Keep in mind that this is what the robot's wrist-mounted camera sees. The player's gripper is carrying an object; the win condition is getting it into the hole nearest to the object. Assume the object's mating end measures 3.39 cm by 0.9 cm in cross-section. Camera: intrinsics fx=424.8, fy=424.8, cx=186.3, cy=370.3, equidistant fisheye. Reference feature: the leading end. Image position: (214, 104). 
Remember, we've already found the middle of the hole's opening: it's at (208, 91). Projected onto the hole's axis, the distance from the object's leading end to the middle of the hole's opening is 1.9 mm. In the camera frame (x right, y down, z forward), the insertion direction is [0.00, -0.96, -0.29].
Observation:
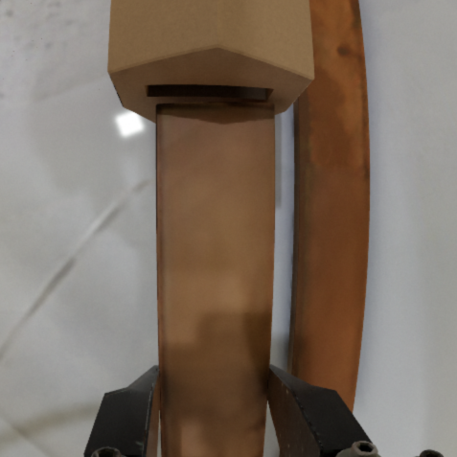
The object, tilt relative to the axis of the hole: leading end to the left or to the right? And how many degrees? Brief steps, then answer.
Leading end at (214, 104)
50 mm back along its center line: (215, 268)
If it were straight, that would be at (214, 268)
The difference has a component of 1.1 px to the right
At about 3.4 px/mm, that's 1.1 / 3.4 = 0.3 mm
Its rear end leans asin(0.3 / 50) = 0° that way
Final answer: 0°
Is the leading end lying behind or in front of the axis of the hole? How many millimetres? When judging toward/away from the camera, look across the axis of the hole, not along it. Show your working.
Leading end at (214, 104), hole at (208, 91)
Gap along the axis ≈ 1.9 mm
Pushed straight in, it lands at (214, 98)
Its miss has a component of 7.3 px away from the viewer
Scale that way ≈ 1.12 px/mm
Offset = 7.3 / 1.12 = 6.5 mm
Final answer: 6.5 mm behind
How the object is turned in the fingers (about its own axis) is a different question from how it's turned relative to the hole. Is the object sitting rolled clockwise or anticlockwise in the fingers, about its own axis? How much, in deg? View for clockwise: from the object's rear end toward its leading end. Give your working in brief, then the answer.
Across its leading end, its midline runs from (156, 104) to (271, 107)
Square in the fingers, that would run from (156, 104) to (271, 106)
So it's rolled about 0°
Final answer: 0°
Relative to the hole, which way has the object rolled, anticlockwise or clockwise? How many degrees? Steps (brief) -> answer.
Across its leading end, its midline runs from (156, 104) to (271, 107)
Matched to the hole, that would run from (156, 104) to (271, 107)
So it's rolled about 0°
Final answer: 0°
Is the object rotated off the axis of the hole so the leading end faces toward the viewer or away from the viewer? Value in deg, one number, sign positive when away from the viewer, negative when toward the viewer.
-1
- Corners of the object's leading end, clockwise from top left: (156, 99), (274, 102), (268, 110), (157, 108)
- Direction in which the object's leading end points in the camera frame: [-0.01, -0.95, -0.32]
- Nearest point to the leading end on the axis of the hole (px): (208, 97)
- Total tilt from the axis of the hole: 1°
